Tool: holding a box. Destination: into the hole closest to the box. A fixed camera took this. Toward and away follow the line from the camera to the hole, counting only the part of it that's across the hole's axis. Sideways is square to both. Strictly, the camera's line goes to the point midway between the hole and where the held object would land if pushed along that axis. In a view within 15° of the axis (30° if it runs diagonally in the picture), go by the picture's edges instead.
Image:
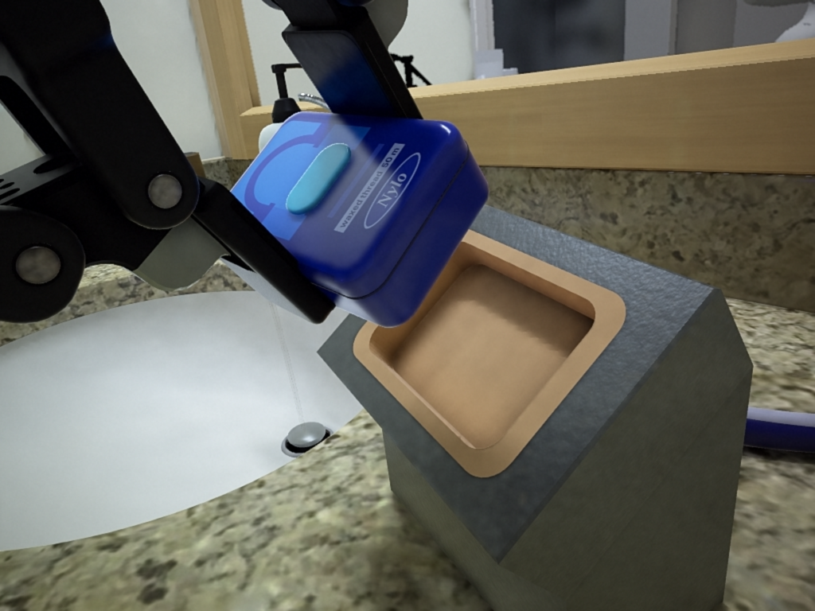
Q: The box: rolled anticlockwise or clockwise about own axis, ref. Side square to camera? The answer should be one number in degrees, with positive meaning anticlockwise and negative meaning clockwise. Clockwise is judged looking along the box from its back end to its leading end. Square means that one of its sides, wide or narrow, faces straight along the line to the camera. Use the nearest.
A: 22

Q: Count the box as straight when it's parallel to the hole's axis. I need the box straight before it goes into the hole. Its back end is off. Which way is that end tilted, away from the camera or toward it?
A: Toward the camera.

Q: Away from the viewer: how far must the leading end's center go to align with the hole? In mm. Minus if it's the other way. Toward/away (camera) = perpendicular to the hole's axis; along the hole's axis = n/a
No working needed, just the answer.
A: -6.7

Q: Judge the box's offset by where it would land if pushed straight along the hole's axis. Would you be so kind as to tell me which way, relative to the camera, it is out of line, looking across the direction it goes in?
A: Away from the camera

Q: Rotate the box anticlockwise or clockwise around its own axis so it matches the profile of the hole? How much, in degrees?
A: 13° clockwise

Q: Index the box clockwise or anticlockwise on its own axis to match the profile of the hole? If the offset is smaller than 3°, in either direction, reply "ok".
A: Clockwise
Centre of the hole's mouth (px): [465, 329]
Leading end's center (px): [363, 232]
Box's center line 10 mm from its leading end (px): [338, 205]
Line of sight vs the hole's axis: 46°
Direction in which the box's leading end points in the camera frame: [0.47, 0.51, 0.72]
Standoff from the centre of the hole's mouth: 38.5 mm
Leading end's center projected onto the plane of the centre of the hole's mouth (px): [451, 319]
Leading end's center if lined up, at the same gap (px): [376, 240]
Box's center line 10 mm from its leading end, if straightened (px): [334, 204]
